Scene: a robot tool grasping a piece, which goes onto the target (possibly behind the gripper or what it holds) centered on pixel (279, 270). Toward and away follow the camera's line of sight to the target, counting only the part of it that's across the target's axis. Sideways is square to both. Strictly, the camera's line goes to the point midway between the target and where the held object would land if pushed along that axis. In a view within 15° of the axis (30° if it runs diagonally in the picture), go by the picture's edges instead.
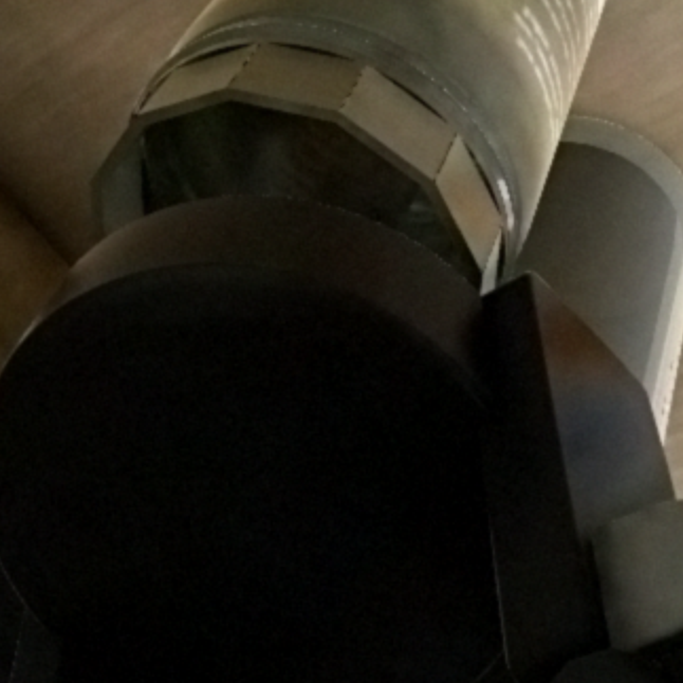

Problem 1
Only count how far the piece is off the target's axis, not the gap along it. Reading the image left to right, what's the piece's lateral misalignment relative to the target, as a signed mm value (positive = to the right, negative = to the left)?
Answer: +8 mm
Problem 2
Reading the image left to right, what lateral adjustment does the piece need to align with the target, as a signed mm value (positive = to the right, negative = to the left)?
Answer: -8 mm
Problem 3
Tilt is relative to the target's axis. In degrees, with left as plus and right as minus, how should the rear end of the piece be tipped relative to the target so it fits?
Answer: +2.9°
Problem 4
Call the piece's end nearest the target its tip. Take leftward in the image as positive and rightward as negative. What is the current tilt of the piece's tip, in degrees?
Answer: 2.9°
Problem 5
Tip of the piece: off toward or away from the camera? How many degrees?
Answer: Away, 11.9°
